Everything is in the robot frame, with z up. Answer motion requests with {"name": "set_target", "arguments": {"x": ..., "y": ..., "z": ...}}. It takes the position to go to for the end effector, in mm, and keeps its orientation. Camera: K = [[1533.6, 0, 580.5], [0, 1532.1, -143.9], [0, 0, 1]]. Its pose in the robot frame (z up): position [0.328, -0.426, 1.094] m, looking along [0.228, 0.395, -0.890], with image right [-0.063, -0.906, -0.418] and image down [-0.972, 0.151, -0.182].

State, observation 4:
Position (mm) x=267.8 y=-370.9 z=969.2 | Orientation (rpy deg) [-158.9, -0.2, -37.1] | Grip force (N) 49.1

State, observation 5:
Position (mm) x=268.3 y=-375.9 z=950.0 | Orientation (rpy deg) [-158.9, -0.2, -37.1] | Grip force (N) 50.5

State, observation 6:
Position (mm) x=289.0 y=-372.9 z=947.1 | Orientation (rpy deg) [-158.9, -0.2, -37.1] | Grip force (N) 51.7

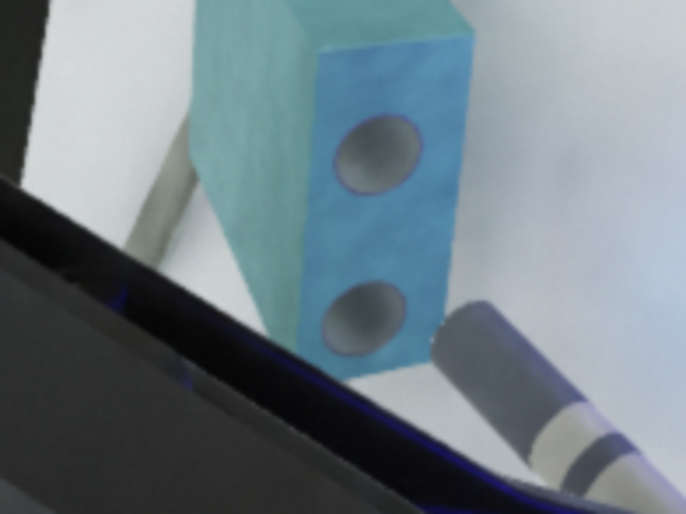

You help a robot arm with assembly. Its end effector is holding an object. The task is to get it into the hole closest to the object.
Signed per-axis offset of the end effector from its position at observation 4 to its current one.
x=21.2 y=-2.0 z=-22.1
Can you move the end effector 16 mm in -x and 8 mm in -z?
{"name": "set_target", "arguments": {"x": 273.0, "y": -372.9, "z": 939.1}}
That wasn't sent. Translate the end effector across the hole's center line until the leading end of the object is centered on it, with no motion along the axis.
{"name": "set_target", "arguments": {"x": 291.7, "y": -375.0, "z": 947.3}}
